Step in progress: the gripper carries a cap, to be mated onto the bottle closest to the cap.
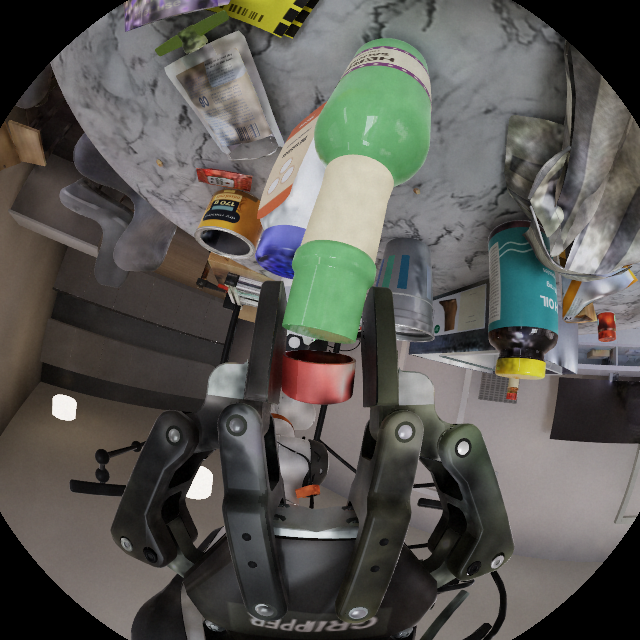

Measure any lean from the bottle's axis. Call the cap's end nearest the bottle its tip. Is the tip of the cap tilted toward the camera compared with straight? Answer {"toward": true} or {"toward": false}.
{"toward": true}

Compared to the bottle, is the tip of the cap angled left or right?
Left.

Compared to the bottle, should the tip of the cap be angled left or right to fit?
Right.

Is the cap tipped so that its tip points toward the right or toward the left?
Its tip points toward the left.

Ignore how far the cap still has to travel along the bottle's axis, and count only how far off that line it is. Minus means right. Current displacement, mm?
-2 mm

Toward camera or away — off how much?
14 mm away from the camera.

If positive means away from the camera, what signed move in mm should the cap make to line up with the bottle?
-14 mm
